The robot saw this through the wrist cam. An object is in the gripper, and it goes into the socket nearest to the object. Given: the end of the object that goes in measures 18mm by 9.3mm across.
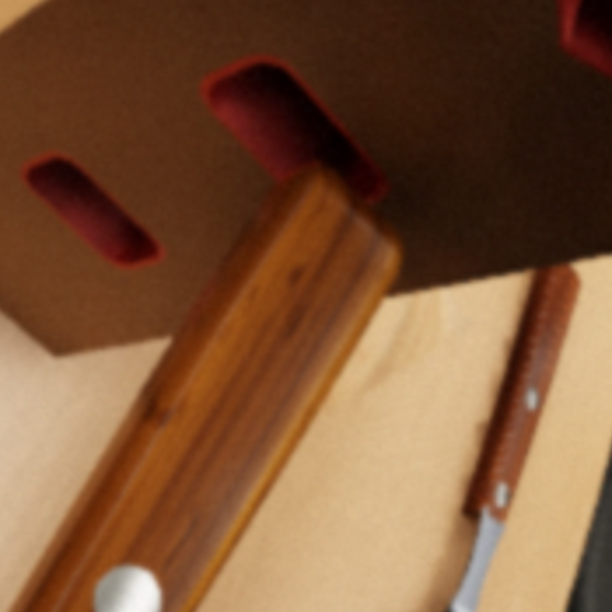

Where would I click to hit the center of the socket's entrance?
[294, 139]
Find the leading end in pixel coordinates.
[353, 199]
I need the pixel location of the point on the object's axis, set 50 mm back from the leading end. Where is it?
[139, 552]
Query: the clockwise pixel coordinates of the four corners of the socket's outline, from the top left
[196, 90], [274, 54], [392, 190], [311, 212]
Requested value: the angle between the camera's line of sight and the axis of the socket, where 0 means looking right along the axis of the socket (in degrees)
52°
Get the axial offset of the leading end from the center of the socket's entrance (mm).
3 mm
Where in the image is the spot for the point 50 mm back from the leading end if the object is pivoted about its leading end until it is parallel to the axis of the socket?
[176, 563]
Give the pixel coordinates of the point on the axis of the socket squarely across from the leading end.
[286, 153]
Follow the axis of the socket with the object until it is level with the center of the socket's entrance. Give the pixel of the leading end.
[360, 185]
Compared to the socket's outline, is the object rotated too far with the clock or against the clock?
against
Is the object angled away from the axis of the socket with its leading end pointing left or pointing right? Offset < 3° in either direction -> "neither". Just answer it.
Right
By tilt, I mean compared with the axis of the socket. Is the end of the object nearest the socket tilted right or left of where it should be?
right
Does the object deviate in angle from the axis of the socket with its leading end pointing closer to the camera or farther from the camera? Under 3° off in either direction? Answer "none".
Closer
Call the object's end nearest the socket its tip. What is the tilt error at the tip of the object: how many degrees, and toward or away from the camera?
5° toward the camera
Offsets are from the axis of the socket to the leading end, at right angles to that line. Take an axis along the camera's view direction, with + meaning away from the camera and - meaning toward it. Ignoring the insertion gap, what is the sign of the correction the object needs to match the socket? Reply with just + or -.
-
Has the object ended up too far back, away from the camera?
Yes
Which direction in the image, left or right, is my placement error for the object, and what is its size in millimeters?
Right, 10 mm
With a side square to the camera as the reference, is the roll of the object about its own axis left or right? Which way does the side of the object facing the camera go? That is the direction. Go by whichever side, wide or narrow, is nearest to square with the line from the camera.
Right
